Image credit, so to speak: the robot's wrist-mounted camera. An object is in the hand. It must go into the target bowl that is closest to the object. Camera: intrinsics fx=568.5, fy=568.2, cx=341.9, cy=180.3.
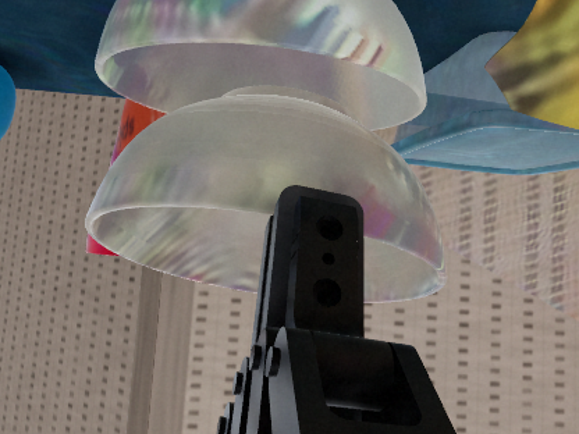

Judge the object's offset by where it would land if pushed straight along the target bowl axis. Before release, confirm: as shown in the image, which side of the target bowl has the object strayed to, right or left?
Right
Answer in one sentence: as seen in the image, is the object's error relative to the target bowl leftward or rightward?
Its error is rightward.
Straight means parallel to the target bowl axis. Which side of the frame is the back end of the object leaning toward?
Left
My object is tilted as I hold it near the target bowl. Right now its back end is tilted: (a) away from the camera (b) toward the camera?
b
